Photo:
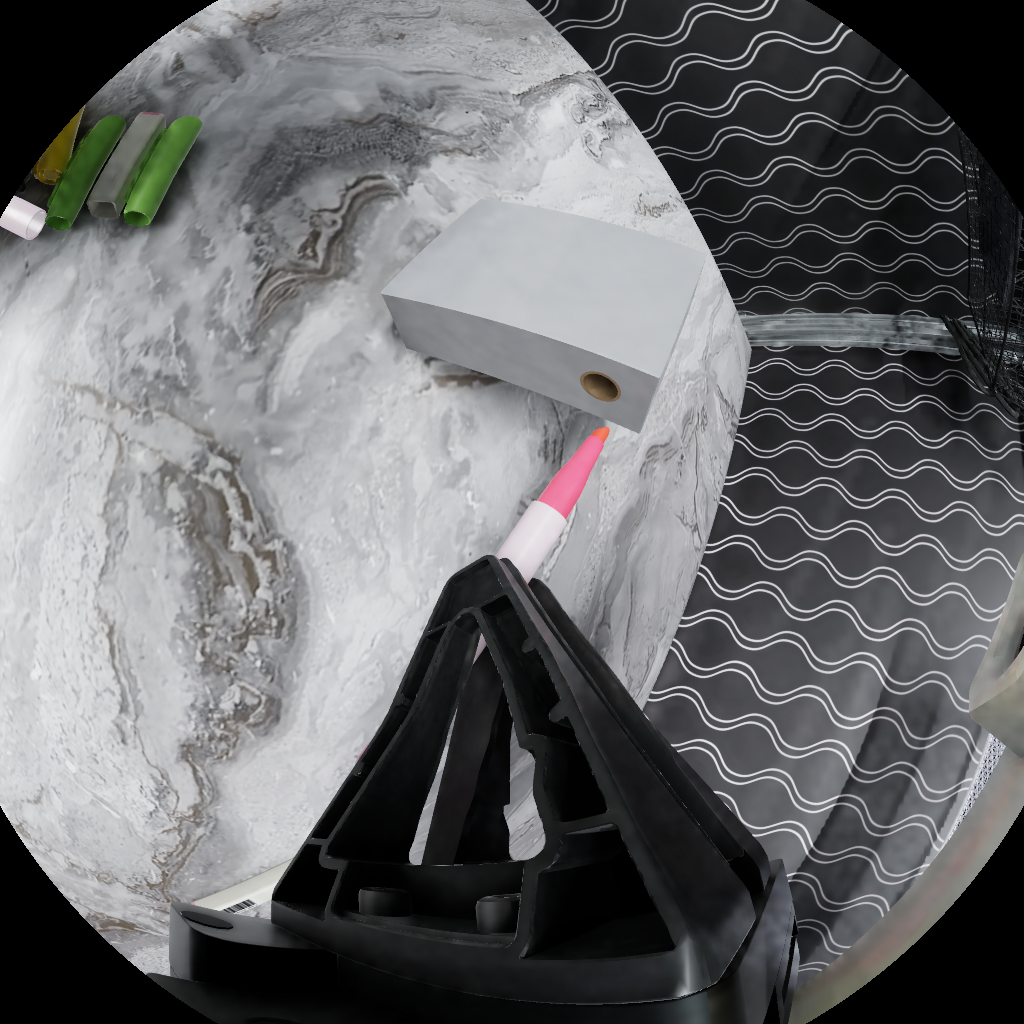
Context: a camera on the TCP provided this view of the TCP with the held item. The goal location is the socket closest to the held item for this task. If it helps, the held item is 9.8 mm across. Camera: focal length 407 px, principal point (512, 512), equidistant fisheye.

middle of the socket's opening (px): (600, 387)
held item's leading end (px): (604, 427)
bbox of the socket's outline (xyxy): [583, 373, 617, 399]
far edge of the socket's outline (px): (596, 396)
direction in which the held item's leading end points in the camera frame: [0.55, -0.80, 0.22]
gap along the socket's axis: 13.1 mm
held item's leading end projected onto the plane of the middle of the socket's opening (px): (622, 391)
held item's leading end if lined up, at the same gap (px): (582, 422)
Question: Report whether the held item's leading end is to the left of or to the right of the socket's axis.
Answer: right
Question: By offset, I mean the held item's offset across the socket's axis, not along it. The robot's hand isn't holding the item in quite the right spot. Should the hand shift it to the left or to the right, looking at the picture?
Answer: It should shift it to the left.
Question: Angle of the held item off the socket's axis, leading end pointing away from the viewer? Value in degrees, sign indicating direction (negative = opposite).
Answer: -1
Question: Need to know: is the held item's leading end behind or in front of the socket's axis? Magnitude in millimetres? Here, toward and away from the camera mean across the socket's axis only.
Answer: in front, 2.9 mm
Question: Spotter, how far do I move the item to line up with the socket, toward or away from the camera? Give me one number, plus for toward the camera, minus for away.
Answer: -2.9 mm
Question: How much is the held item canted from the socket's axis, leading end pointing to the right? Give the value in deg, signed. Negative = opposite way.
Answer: 6
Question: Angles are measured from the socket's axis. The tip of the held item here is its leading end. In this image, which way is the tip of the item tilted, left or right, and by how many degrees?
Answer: Right, 6 degrees
